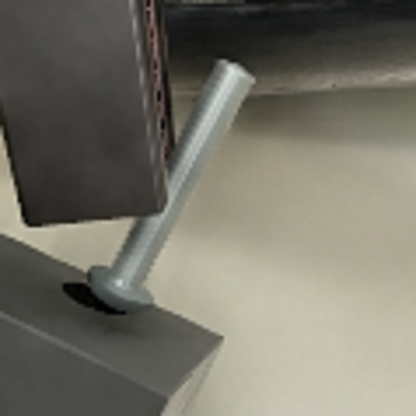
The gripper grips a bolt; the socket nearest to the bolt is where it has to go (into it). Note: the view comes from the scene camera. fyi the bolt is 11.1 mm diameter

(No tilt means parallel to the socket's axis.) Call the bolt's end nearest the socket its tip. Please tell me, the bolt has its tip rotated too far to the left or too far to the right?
Too far to the left.
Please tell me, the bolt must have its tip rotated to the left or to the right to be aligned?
To the right.
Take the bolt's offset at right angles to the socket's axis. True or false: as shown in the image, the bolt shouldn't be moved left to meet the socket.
False
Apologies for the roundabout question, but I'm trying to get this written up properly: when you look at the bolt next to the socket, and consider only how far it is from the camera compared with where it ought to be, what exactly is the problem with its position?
It's too close to the camera
